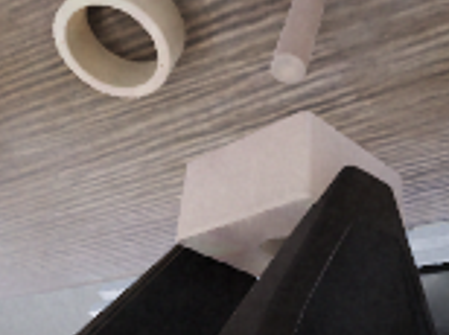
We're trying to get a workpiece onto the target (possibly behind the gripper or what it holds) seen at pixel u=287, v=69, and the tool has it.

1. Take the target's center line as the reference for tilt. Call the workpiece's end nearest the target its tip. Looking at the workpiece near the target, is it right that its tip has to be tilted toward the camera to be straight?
No
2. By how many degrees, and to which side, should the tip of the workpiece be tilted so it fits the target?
11° to the right
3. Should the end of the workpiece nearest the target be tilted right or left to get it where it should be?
right
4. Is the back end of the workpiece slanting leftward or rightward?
It slants rightward.
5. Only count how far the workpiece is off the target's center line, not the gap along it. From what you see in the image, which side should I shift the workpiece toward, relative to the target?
The left
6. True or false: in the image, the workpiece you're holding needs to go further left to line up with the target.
True
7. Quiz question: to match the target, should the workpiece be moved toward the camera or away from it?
Away from it
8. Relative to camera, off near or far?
Near
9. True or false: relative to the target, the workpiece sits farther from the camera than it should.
False
